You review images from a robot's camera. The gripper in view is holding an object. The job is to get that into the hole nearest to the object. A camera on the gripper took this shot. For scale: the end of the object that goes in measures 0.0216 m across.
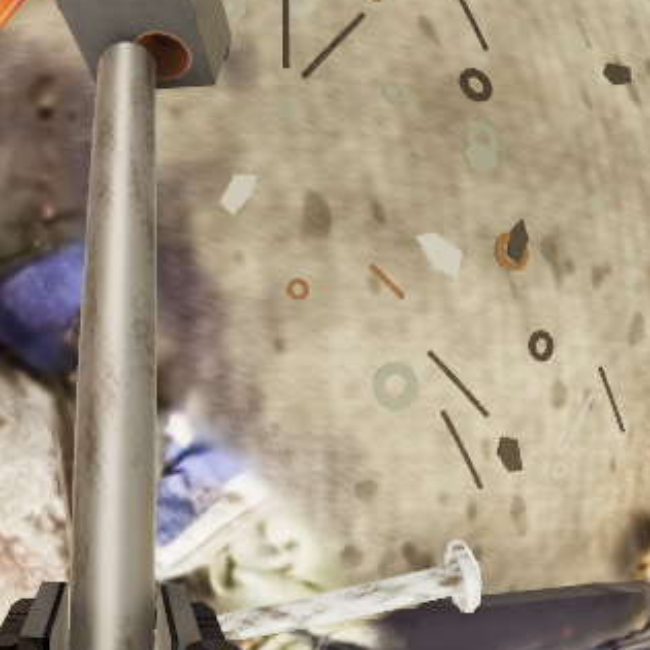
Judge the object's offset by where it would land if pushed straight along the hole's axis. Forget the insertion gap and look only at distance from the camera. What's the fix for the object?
Move it toward the camera.
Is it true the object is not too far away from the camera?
No
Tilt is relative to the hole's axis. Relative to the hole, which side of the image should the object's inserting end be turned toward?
Right
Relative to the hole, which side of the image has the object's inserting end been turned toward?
Left
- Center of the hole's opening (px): [160, 56]
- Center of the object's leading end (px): [127, 61]
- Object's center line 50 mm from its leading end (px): [124, 143]
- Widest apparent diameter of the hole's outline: 57 px
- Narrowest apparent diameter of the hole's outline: 42 px
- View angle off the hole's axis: 36°
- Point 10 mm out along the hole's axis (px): [154, 69]
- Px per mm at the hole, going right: 2.5
